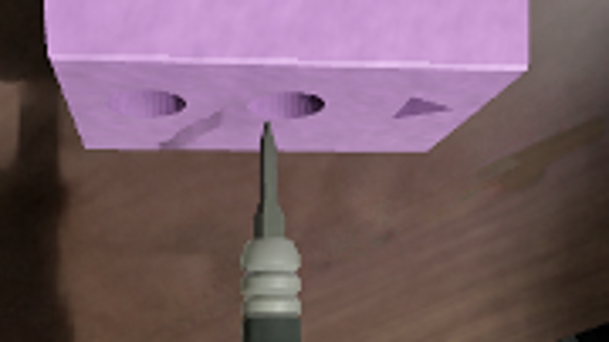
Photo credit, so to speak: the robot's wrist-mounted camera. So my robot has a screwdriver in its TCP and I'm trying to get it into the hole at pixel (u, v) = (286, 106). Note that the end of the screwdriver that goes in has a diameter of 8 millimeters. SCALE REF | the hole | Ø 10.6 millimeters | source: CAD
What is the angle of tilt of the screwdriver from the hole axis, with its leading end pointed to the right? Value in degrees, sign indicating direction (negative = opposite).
+1

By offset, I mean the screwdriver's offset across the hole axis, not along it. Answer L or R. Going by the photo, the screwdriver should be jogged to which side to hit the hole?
R

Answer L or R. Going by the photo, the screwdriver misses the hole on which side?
L

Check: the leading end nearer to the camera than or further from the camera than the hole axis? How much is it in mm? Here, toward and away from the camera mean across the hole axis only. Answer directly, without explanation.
Nearer, 7.1 mm
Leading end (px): (267, 121)
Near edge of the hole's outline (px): (286, 92)
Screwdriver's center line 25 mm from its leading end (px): (271, 319)
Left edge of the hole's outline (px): (247, 108)
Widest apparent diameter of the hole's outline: 77 px
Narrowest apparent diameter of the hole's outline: 27 px
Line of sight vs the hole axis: 72 degrees
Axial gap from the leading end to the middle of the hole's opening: 4.1 mm
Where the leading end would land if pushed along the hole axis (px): (266, 87)
